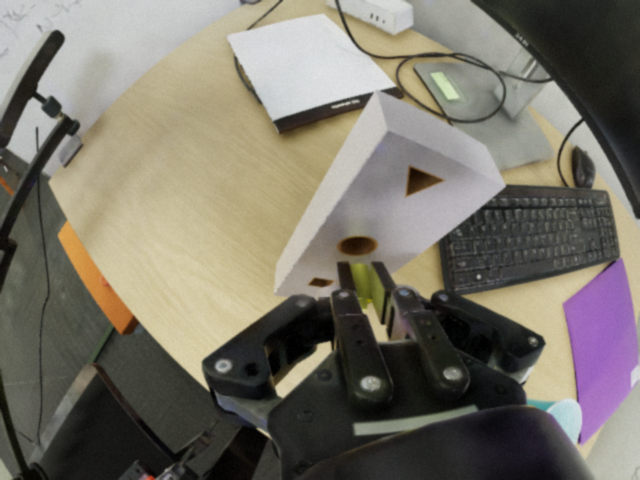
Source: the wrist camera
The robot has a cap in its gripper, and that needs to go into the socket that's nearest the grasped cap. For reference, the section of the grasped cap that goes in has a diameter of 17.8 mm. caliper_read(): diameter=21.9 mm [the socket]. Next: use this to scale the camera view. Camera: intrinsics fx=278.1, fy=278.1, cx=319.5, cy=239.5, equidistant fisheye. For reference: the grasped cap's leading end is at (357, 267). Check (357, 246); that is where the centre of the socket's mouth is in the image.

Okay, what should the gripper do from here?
Swing the cap's back end 5° closer to the camera, pivoting on its leading end. Move the cap 15 mm closer to the camera. Then push it straight in.
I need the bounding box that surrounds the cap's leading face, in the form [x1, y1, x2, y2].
[346, 263, 369, 271]
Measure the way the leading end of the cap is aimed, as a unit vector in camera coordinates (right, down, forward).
[-0.01, -0.89, 0.45]
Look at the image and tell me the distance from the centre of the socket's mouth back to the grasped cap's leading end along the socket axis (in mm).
7
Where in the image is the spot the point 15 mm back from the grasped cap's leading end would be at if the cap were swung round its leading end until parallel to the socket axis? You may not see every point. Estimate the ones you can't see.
(358, 289)
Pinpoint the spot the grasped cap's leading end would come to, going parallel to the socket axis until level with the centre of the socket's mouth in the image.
(357, 258)
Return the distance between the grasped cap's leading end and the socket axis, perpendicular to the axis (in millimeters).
15
